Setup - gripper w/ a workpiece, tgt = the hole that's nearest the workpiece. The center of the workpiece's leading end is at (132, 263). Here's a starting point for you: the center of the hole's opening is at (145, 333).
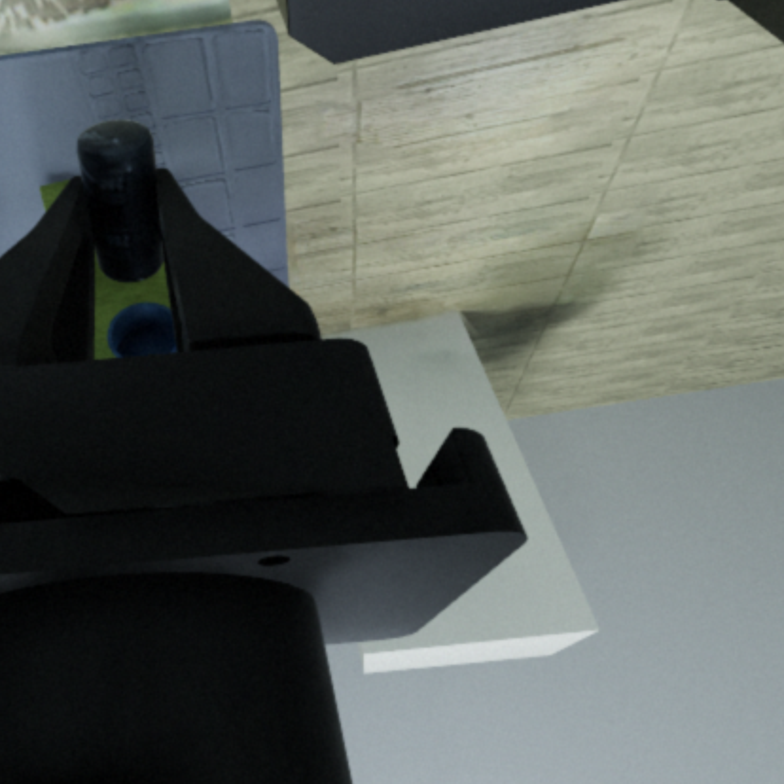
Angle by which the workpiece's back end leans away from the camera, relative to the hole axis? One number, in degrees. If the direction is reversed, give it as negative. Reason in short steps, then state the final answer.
If it were straight, the workpiece would be seen about 40° from end-on
It's seen about 51° from end-on
Its back end leans 51 - 40 = 11° away from the camera, so its leading end points toward the camera
Answer: 11
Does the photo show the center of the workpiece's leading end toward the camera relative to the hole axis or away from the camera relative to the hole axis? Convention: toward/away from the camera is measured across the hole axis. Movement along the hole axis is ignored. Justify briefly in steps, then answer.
Leading end at (132, 263), hole at (145, 333)
Gap along the axis ≈ 20.3 mm
Pushed straight in, it lands at (138, 305)
Its miss has a component of 28.8 px away from the camera
Scale that way ≈ 2.7 px/mm
Offset = 28.8 / 2.7 = 10.7 mm
Answer: Away
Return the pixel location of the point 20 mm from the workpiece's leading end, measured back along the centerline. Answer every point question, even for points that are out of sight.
(123, 205)
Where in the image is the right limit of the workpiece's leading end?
(164, 258)
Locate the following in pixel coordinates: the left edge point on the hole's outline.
(111, 338)
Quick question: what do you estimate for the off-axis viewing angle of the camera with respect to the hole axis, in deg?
33°
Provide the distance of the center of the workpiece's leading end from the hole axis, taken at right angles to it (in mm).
10.7 mm
